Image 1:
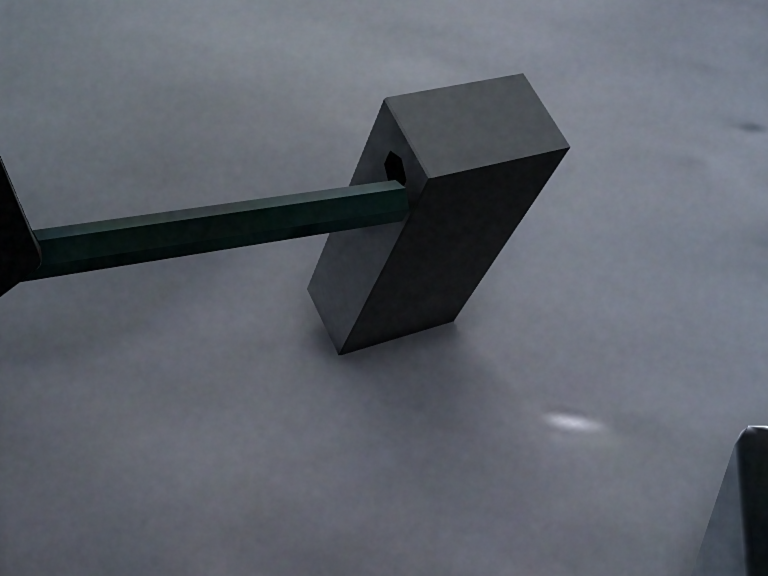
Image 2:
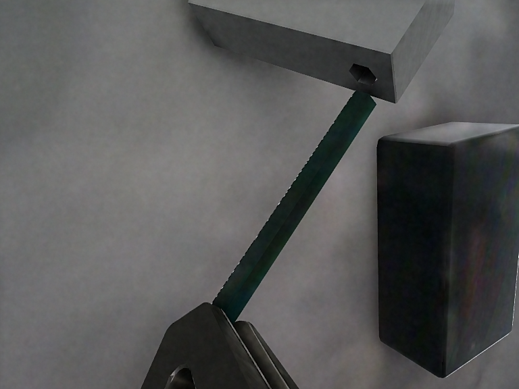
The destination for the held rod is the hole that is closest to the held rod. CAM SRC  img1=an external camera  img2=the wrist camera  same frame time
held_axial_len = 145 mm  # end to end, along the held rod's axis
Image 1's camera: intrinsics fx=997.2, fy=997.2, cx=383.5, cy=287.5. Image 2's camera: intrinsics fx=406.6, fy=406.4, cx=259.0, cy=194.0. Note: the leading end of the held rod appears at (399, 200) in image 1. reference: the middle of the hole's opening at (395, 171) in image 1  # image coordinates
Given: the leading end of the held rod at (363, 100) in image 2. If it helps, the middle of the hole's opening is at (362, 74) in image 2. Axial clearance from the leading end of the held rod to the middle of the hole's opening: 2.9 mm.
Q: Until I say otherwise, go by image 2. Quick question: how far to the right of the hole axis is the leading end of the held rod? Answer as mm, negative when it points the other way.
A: 4.0
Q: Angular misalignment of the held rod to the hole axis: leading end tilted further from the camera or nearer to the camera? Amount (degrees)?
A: further, 4°
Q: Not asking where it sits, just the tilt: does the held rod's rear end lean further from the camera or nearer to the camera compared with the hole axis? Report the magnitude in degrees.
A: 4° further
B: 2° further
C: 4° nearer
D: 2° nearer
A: C
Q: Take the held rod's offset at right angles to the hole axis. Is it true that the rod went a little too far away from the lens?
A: Yes
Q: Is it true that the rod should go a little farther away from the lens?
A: No
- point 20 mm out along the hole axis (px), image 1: (303, 191)
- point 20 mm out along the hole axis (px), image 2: (323, 133)
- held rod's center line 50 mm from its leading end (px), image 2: (265, 247)
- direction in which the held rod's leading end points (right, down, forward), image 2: [0.55, -0.80, 0.23]
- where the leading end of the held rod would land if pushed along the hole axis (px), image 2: (368, 92)
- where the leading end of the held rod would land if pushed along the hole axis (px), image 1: (412, 197)
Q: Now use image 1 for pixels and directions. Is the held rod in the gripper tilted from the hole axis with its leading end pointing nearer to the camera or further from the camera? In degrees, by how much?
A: nearer, 1°
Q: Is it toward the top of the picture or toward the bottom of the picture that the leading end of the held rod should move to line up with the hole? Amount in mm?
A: up, 5.6 mm
